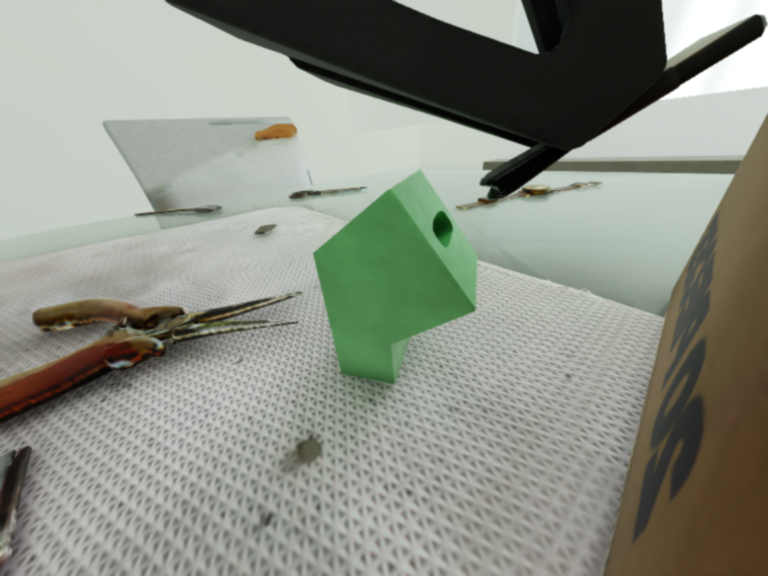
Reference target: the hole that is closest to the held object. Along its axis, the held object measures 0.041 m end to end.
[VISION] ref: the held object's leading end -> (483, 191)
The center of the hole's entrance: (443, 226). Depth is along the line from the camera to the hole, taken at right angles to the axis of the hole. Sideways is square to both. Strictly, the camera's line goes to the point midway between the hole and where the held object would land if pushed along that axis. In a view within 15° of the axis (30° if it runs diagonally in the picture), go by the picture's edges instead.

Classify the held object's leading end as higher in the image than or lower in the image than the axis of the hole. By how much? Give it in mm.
2 mm higher
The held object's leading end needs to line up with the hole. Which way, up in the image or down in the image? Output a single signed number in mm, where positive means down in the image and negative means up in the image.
2
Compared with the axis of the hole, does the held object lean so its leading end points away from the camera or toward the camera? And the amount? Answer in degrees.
3° toward
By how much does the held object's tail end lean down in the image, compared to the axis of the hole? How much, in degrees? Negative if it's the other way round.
1
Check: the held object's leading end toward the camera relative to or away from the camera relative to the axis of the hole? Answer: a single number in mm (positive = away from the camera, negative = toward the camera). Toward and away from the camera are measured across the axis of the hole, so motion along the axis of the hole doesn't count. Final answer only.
-11
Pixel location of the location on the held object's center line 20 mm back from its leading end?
(580, 130)
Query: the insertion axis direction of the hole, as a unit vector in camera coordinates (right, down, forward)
[-0.73, 0.42, 0.54]
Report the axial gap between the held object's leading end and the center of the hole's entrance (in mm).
15
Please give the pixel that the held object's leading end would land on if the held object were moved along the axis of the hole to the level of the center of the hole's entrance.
(430, 225)
